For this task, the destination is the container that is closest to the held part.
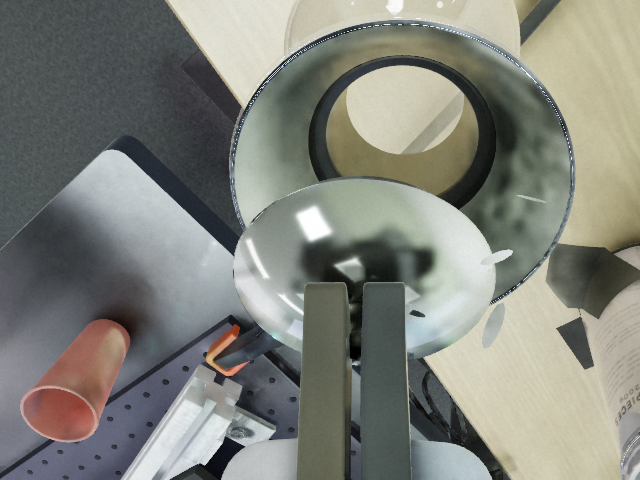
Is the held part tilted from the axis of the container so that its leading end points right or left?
left

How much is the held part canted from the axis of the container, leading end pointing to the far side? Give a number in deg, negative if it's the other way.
-9

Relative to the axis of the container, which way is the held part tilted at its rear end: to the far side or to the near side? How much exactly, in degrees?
far side, 9°

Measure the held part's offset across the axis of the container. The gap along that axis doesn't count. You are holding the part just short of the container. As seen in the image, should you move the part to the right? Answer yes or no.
Yes

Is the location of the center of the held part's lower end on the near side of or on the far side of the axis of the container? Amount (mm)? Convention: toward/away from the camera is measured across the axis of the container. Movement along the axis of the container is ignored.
0 mm

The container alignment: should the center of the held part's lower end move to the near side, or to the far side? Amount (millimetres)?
0 mm
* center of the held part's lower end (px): [363, 259]
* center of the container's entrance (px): [394, 192]
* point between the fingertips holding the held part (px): [358, 310]
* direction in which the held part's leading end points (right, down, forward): [0.08, -0.67, 0.74]
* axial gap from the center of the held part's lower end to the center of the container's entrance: 30 mm
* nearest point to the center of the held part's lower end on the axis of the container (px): [389, 262]
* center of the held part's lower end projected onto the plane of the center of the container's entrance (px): [371, 190]
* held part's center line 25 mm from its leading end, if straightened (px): [353, 341]
